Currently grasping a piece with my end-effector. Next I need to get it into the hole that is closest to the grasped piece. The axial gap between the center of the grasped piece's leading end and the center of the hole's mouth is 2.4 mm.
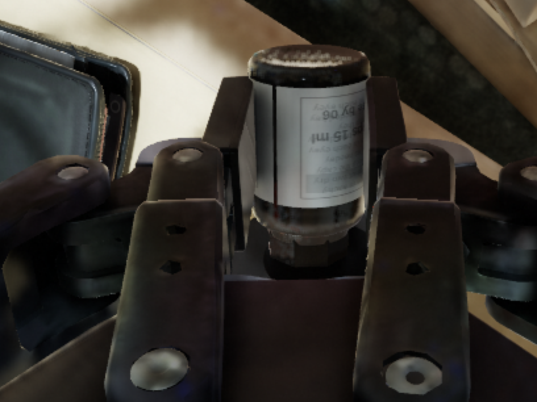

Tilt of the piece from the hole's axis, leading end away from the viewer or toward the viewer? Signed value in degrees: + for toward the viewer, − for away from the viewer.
11.8
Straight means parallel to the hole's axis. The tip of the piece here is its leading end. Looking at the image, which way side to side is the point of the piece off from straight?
Left
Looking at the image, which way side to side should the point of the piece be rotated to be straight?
Right
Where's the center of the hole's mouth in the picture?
(321, 255)
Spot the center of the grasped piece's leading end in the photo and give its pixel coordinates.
(307, 249)
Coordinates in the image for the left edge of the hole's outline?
(263, 259)
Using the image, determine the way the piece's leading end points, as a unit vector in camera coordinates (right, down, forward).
[0.00, 0.93, 0.38]
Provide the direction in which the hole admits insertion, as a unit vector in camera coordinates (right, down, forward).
[0.06, 0.83, 0.56]
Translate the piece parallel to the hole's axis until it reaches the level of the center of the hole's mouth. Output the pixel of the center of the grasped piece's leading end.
(308, 256)
